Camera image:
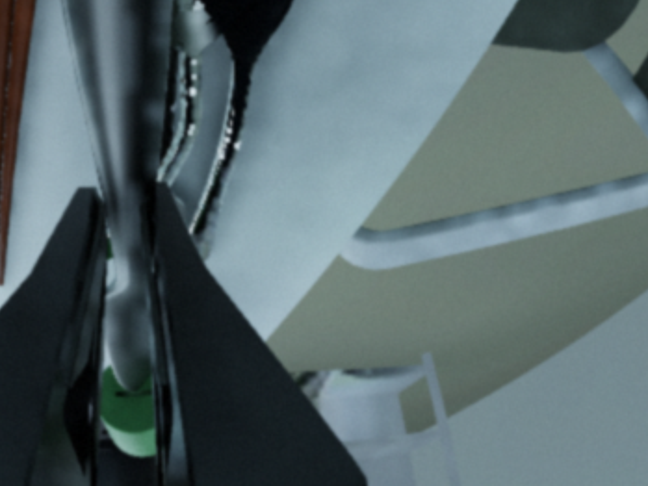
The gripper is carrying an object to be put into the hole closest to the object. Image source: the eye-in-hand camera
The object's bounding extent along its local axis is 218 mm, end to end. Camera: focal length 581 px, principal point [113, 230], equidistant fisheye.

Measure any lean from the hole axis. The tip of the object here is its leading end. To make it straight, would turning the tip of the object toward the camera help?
Yes

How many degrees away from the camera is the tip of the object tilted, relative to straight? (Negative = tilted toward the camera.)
3°

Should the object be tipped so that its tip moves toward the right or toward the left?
Its tip should move toward the right.

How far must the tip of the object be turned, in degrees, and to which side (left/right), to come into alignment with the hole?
3 degrees, right

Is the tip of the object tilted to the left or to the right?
The tip is tilted to the left.
